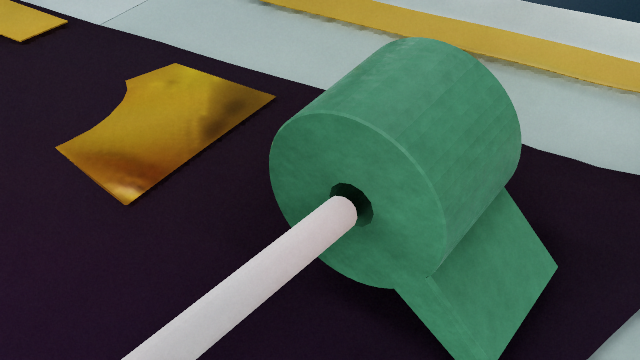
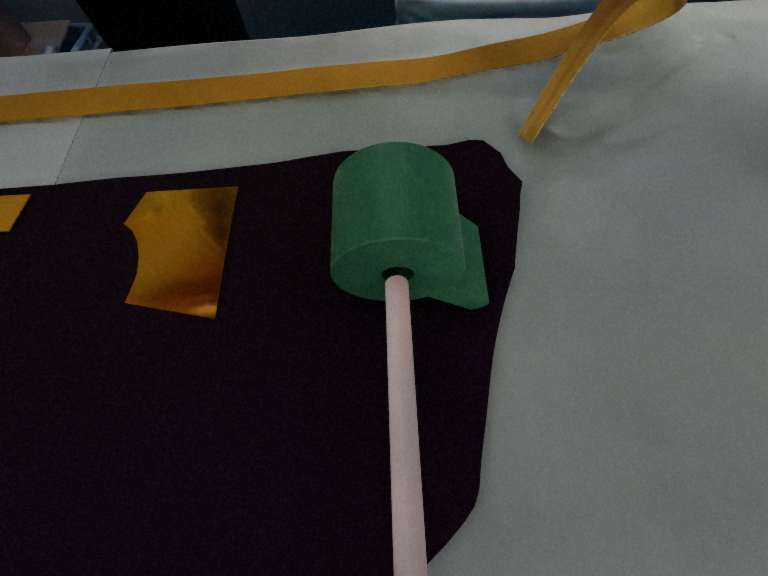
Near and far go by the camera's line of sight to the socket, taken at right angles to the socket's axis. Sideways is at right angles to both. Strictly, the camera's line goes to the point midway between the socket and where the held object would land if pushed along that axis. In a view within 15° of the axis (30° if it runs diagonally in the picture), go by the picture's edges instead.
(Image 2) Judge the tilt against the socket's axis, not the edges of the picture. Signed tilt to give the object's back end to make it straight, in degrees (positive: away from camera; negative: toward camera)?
+7°
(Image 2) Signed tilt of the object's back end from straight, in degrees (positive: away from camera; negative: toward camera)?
-7°
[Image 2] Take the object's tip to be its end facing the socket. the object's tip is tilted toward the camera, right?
no
